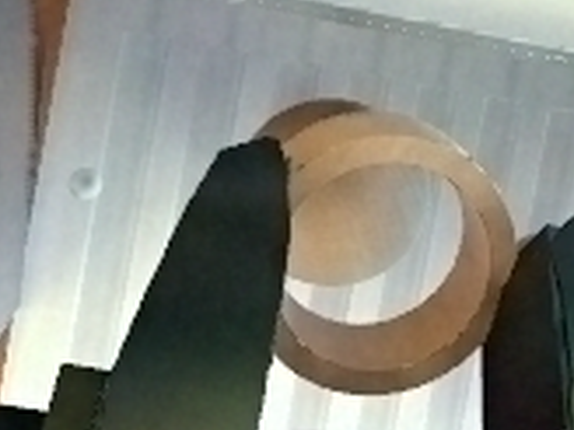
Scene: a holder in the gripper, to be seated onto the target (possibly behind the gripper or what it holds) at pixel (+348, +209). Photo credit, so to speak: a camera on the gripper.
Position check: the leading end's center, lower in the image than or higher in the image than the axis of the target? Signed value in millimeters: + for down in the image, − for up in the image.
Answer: -2
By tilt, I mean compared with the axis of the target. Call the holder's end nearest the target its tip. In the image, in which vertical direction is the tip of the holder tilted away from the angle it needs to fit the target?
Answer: Up
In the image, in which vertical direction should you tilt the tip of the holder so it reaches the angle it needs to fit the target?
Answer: Down
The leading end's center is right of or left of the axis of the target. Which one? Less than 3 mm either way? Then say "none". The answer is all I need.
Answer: none
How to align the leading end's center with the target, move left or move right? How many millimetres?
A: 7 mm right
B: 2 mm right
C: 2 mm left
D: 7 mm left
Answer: B
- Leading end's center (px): x=367, y=231
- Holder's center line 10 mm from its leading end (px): x=378, y=255
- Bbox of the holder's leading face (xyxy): [240, 110, 487, 347]
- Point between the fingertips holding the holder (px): x=402, y=200
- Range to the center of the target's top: 17.4 cm
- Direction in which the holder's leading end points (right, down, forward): [-0.20, -0.19, 0.96]
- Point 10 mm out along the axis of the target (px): x=358, y=220
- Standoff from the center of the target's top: 28 mm
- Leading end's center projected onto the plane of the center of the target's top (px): x=338, y=197
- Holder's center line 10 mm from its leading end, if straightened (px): x=380, y=247
